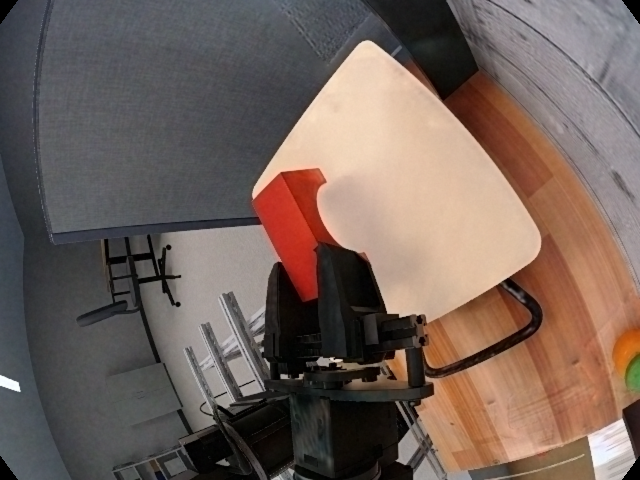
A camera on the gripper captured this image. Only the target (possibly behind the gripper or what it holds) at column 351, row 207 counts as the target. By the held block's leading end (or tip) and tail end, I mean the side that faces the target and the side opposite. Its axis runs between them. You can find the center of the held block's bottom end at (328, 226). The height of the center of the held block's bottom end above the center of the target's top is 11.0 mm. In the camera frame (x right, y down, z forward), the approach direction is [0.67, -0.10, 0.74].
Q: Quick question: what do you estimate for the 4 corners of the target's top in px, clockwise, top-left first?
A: (365, 35), (554, 256), (331, 364), (247, 189)
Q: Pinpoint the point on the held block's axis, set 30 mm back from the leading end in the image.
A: (291, 241)
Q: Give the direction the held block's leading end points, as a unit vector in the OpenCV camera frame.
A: [0.60, -0.27, 0.75]
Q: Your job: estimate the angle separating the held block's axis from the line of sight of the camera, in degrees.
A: 39°
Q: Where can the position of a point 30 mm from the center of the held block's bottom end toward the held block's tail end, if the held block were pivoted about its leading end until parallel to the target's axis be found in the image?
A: (287, 230)
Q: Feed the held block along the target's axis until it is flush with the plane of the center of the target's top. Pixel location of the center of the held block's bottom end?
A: (340, 225)
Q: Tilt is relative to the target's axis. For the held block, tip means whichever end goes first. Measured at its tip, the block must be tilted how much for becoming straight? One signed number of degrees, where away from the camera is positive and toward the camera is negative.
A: -4°
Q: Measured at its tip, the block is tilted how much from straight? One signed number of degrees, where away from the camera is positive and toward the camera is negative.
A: +4°
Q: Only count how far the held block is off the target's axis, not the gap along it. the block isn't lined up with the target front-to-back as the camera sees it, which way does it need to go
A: forward, toward the camera
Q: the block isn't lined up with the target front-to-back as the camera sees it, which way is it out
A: back, away from the camera
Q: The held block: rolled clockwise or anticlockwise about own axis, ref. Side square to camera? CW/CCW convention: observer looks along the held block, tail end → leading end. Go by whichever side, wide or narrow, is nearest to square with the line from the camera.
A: anticlockwise
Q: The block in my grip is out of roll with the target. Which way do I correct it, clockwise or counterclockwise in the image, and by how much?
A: Counterclockwise, by 10°.
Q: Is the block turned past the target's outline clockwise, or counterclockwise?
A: clockwise
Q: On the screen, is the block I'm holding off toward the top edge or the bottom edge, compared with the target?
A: bottom
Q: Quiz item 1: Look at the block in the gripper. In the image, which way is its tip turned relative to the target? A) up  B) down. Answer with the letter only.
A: A
